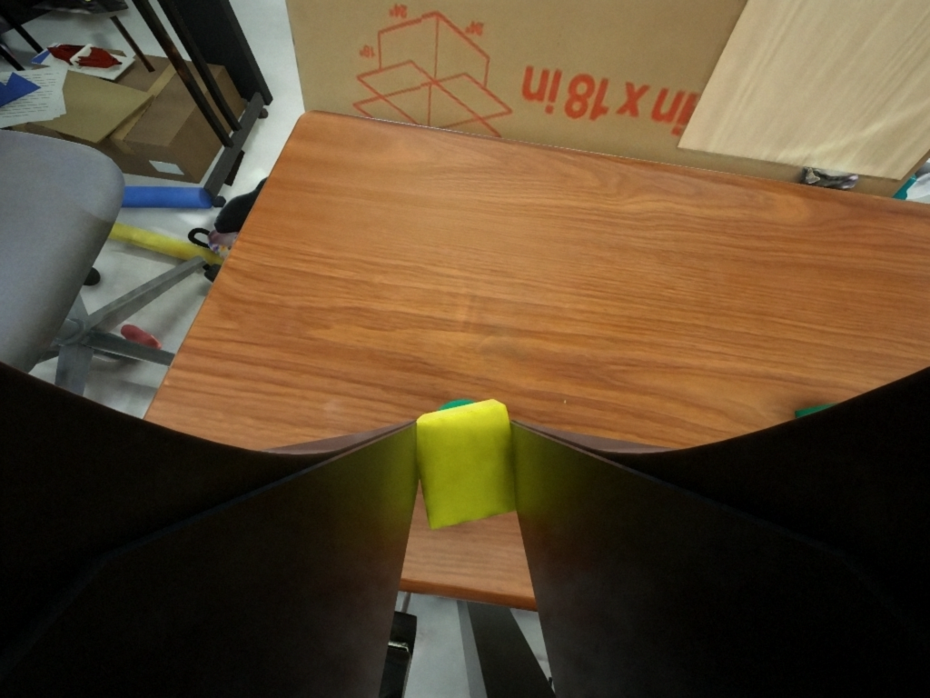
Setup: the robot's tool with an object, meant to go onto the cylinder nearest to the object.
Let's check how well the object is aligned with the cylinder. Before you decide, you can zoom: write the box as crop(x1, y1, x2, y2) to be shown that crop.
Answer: crop(380, 370, 540, 530)
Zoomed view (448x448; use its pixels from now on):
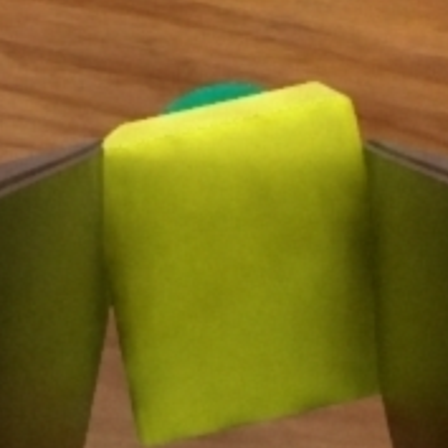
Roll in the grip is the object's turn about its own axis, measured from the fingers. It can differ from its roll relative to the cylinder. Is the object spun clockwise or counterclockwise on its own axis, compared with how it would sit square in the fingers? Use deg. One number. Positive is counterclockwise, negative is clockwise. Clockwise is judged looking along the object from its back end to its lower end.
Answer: +11
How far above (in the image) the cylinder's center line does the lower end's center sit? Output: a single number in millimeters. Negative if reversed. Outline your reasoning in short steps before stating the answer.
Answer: Lower end at (240, 213), cylinder at (234, 183)
Gap along the axis ≈ 6.0 mm
Pushed straight on, it lands at (238, 217)
Its miss has a component of 33.7 px down in the image
Scale that way ≈ 7.35 px/mm
Offset = 33.7 / 7.35 = 4.6 mm
So: -4.6
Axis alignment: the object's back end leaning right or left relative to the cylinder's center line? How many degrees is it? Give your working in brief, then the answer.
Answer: Lower end at (240, 213)
20 mm back along its center line: (242, 252)
If it were straight, that would be at (252, 197)
The difference has a component of 8.9 px left
At about 8.83 px/mm, that's 8.9 / 8.83 = 1.0 mm
Its back end leans asin(1.0 / 20) = 3° that way, so its lower end points right
So: left, 3 degrees
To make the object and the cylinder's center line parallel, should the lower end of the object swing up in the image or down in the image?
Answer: down
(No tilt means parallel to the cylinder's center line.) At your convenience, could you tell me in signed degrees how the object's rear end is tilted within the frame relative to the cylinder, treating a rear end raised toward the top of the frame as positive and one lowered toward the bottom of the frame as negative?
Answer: -17°
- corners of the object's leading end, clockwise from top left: (114, 124), (321, 79), (369, 304), (158, 351)
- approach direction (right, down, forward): [-0.06, 0.37, 0.93]
